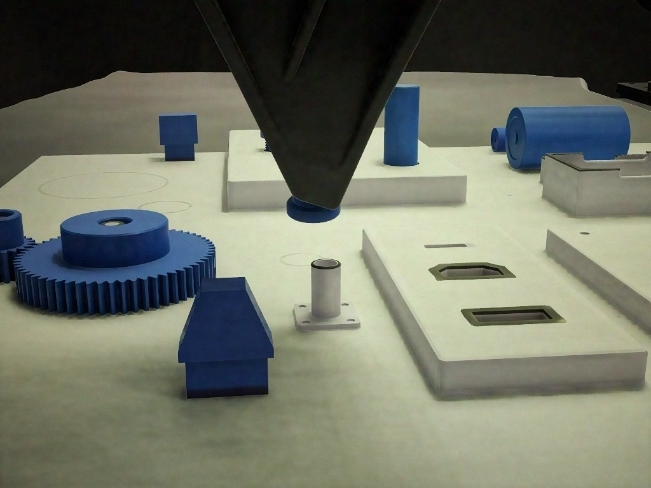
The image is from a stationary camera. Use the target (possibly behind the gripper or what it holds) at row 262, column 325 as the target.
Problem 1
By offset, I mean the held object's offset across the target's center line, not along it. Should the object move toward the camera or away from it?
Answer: away
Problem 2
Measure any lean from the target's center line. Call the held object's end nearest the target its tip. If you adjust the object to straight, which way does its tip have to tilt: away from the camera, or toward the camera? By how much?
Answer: Toward the camera, 10 degrees
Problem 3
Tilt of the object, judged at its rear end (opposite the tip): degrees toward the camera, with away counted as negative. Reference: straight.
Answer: 10°
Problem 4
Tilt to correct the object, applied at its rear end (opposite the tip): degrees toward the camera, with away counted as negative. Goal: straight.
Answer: -10°
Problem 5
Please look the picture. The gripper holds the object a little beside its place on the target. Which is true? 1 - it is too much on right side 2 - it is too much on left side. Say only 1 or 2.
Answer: 2
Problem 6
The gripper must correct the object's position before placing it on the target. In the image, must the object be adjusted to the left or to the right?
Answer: To the right
